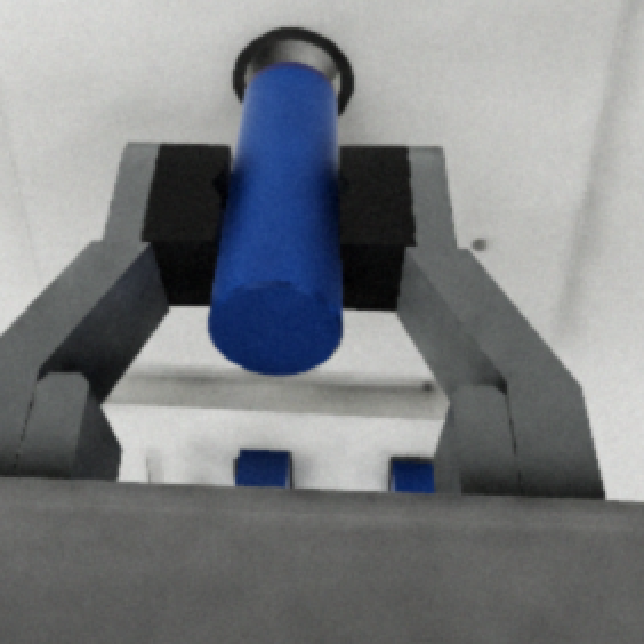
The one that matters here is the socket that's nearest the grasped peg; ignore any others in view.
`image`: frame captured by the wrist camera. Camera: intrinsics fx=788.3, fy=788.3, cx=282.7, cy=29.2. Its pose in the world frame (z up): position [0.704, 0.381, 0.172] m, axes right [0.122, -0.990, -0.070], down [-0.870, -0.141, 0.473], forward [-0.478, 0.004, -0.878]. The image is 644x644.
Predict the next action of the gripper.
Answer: It's lined up and straight, so guide it straight in.
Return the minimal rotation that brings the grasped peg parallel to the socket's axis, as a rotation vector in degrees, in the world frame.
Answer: [-1, 0, 0]
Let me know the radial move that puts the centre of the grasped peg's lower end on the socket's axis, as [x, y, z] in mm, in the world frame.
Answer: [-0.1, 0.0, 0.0]
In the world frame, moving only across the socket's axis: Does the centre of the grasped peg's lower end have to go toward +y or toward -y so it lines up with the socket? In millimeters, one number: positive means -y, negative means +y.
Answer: 0.0
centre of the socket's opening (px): (292,81)
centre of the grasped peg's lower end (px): (290,99)
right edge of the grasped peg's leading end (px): (336,104)
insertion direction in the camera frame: [0.07, -0.47, 0.88]
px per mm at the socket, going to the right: 5.6
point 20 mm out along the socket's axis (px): (284,148)
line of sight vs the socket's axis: 32°
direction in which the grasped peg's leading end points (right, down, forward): [0.05, -0.48, 0.88]
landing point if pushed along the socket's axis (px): (292,81)
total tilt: 1°
